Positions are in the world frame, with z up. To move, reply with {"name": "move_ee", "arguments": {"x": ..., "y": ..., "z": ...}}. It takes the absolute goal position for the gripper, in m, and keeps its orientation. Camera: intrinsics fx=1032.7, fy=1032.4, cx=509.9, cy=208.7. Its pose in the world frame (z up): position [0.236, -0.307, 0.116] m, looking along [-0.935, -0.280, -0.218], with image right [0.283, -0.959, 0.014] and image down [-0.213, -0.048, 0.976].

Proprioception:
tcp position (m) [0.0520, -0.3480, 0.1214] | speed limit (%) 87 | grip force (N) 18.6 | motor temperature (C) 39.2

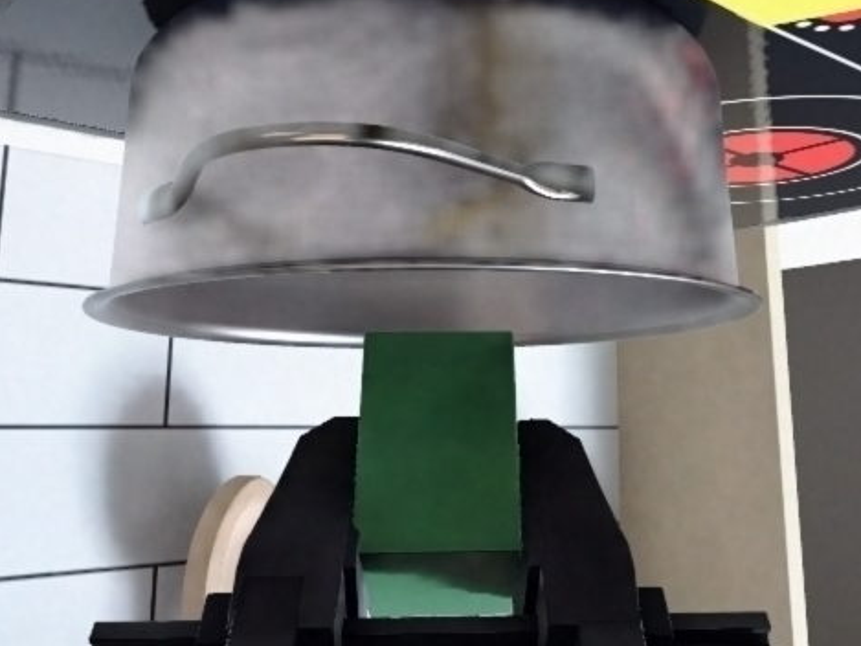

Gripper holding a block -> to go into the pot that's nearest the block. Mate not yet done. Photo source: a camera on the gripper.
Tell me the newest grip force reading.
18.6 N
